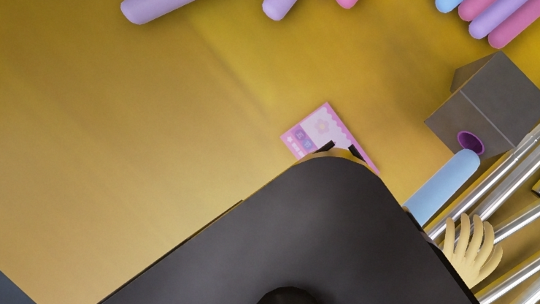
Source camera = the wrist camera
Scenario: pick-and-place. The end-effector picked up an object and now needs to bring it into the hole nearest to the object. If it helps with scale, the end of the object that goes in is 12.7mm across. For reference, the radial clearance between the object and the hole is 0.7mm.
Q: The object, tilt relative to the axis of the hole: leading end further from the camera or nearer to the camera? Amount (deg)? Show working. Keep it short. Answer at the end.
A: Leading end at (471, 157)
30 mm back along its center line: (433, 193)
If it were straight, that would be at (434, 197)
The difference has a component of 1.8 px nearer to the camera
At about 0.77 px/mm, that's 1.8 / 0.77 = 2.3 mm
Its rear end leans asin(2.3 / 30) = 4° that way, so its leading end points further from the camera
Answer: 4° further
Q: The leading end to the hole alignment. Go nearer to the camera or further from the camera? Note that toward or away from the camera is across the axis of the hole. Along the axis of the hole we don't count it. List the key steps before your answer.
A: Leading end at (471, 157), hole at (470, 143)
Gap along the axis ≈ 5.1 mm
Pushed straight in, it lands at (476, 150)
Its miss has a component of 1.8 px further from the camera
Scale that way ≈ 1.07 px/mm
Offset = 1.8 / 1.07 = 1.7 mm
Answer: Nearer
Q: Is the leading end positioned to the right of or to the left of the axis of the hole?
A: Right
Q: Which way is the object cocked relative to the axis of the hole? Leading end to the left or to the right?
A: Right
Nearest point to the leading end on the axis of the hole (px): (464, 149)
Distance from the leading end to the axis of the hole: 5.2 mm
